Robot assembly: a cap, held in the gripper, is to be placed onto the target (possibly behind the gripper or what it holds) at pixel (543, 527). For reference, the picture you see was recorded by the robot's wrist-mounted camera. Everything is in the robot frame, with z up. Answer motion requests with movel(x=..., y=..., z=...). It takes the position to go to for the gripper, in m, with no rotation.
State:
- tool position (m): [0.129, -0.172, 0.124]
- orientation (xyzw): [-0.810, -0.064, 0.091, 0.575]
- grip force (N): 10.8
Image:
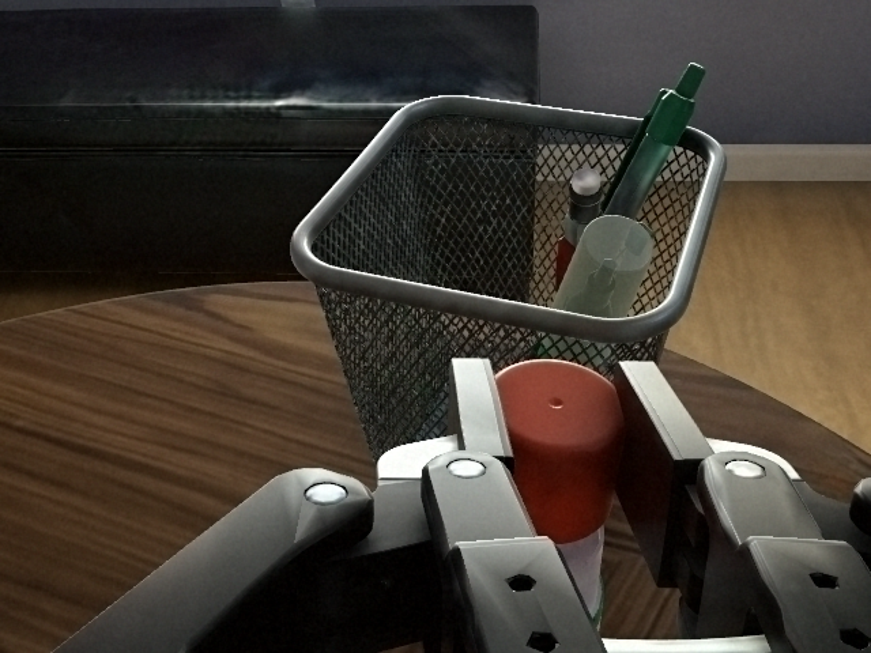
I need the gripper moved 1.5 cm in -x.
movel(x=0.114, y=-0.172, z=0.124)
